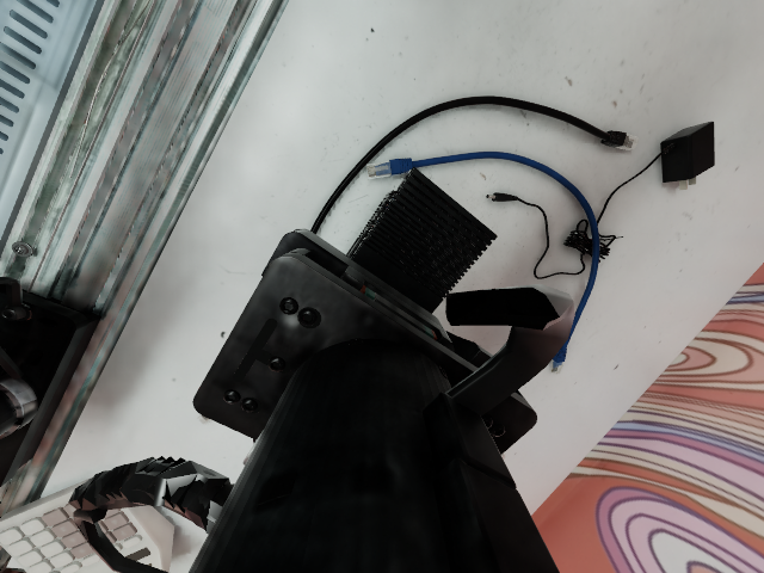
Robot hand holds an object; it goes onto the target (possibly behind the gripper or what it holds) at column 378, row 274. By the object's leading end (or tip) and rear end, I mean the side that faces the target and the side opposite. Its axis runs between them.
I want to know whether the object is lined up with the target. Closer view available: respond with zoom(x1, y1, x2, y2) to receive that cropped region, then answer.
zoom(230, 100, 580, 450)
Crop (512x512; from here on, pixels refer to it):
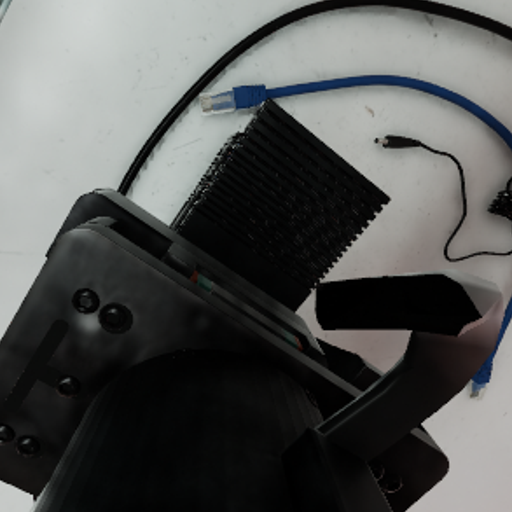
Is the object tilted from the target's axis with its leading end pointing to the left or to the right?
right
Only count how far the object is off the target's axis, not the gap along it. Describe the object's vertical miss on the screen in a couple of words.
Too far up
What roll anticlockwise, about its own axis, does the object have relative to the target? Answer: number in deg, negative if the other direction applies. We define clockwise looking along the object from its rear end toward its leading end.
0
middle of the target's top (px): (216, 255)
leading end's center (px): (228, 267)
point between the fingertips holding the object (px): (210, 296)
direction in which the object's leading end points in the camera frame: [-0.02, -0.31, 0.95]
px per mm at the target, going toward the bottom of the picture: 1.5
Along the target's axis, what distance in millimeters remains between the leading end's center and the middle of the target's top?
Can't tell exactly at this size: about 27 to 50 mm. A closer look would settle it.
